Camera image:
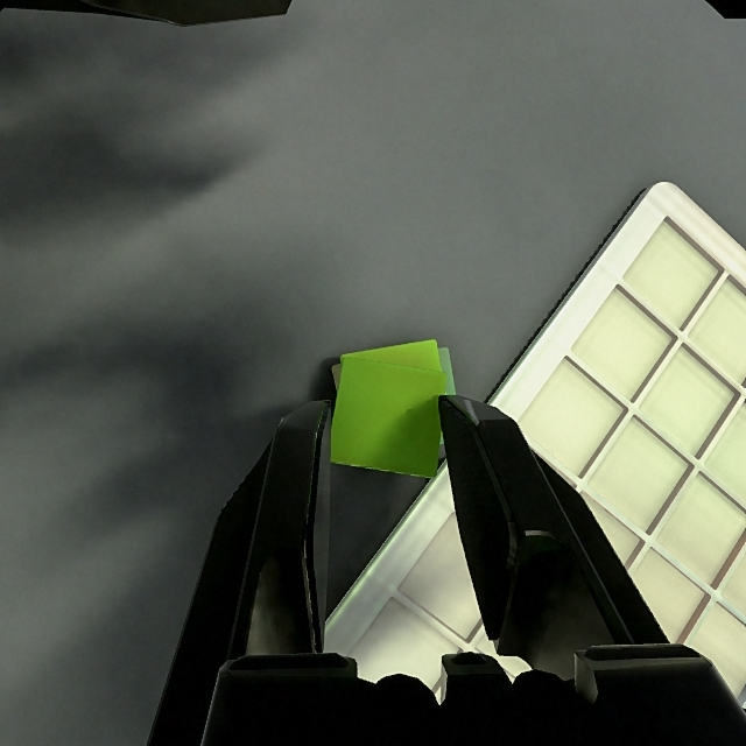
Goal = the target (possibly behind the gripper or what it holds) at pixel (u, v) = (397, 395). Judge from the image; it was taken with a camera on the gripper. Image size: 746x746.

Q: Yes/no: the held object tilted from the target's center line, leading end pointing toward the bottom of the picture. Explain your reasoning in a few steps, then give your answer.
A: Leading end at [387, 417]
10 mm back along its center line: [390, 407]
If it were straight, that would be at [395, 419]
The difference has a component of 12.0 px toward the top of the picture
At about 4.35 px/mm, that's 12.0 / 4.35 = 2.8 mm
Its tail end leans asin(2.8 / 10) = 16° that way, so its leading end points toward the bottom of the picture
=> Yes

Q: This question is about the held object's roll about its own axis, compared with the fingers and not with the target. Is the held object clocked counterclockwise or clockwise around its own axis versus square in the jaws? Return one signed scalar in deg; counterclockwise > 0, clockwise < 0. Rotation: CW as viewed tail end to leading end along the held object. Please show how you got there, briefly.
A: Across its leading end, its midline runs from [335, 409] to [439, 425]
Square in the fingers, that would run from [334, 417] to [440, 417]
So it's rolled about 9° clockwise
=> -9

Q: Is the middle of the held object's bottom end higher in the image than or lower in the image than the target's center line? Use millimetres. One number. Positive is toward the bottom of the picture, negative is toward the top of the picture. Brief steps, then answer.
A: Leading end at [387, 417], target at [397, 395]
Gap along the axis ≈ 6.6 mm
Pushed straight on, it lands at [382, 416]
Its miss has a component of 20.6 px toward the bottom of the picture
Scale that way ≈ 3.75 px/mm
Offset = 20.6 / 3.75 = 5.5 mm
=> 5.5

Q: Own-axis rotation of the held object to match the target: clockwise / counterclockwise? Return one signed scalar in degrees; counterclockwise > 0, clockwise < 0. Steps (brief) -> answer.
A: Across its leading end, its midline runs from [335, 409] to [439, 425]
Matched to the target, that would run from [335, 427] to [438, 407]
So it's rolled about 21° clockwise
=> 21
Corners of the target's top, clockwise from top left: [339, 354], [436, 338], [454, 435], [358, 455]
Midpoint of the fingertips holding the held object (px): [387, 409]
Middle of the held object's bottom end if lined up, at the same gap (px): [403, 395]
